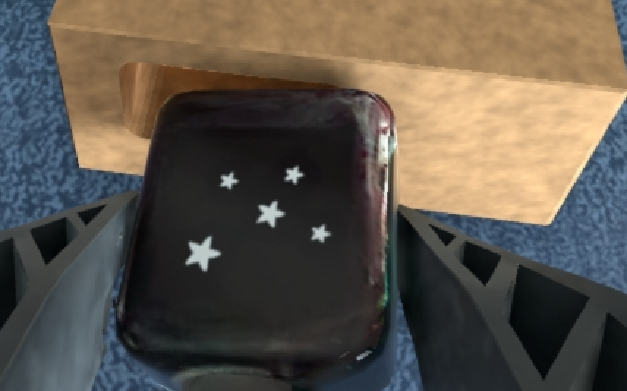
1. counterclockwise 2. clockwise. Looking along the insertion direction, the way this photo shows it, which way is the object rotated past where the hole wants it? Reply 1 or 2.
1
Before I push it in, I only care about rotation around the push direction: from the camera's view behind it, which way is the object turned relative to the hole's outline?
Counterclockwise
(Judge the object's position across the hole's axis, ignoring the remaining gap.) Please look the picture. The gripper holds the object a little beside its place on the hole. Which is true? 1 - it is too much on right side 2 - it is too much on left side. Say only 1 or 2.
1
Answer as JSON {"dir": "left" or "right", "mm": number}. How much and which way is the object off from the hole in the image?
{"dir": "right", "mm": 7}
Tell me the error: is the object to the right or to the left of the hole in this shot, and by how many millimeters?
To the right, 7 millimeters
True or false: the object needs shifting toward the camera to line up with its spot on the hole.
False
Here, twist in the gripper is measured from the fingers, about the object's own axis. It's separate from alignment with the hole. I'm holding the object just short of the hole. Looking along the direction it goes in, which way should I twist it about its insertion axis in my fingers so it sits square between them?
Clockwise
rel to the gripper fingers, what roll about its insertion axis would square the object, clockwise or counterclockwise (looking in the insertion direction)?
clockwise
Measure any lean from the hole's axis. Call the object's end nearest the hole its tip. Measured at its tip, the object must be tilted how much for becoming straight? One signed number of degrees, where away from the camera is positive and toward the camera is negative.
+6°
